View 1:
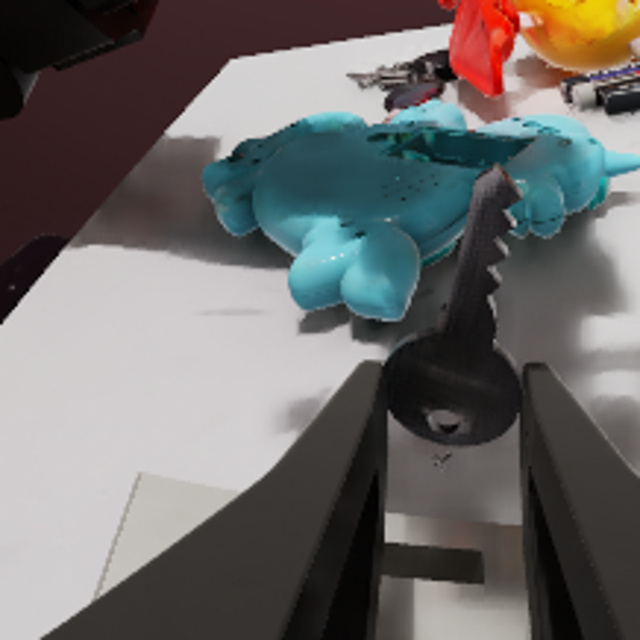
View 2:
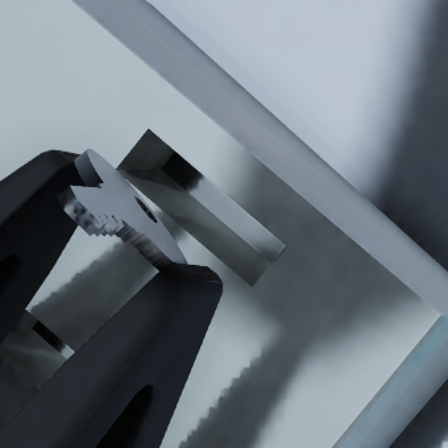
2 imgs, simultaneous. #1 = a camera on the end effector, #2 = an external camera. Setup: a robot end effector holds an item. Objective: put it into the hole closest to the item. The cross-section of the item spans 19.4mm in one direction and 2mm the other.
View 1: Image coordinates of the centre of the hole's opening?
(409, 561)

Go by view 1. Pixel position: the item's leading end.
(440, 439)

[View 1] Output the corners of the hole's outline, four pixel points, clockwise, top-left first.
(335, 535), (482, 550), (484, 584), (332, 569)

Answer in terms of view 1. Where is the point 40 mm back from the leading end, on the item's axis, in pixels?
(496, 184)

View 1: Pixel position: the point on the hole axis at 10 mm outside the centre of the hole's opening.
(417, 524)

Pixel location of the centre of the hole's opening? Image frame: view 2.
(200, 207)

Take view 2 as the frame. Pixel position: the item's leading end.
(146, 215)

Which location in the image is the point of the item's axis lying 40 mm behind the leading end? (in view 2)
(77, 207)

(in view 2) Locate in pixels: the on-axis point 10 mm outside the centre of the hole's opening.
(182, 208)

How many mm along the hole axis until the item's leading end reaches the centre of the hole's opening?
30.1 mm

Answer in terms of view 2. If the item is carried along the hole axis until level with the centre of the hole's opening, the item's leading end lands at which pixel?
(201, 211)

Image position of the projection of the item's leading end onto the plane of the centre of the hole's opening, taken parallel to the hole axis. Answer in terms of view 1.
(412, 562)

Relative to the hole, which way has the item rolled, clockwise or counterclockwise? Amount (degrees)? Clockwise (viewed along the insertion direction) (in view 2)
Clockwise, 11 degrees

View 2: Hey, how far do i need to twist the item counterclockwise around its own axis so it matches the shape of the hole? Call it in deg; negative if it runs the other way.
11

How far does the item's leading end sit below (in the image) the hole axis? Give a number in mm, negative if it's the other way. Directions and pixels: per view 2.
0.5

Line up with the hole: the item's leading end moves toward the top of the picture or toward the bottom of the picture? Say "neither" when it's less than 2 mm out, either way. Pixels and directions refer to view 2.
neither

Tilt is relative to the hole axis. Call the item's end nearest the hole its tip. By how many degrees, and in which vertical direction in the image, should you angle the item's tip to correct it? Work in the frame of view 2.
2° up

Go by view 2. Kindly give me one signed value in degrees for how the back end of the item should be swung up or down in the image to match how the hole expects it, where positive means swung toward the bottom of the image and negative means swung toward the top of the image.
+2°

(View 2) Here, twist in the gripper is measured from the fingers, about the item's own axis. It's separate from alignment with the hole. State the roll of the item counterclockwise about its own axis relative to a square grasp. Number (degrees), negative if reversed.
-9
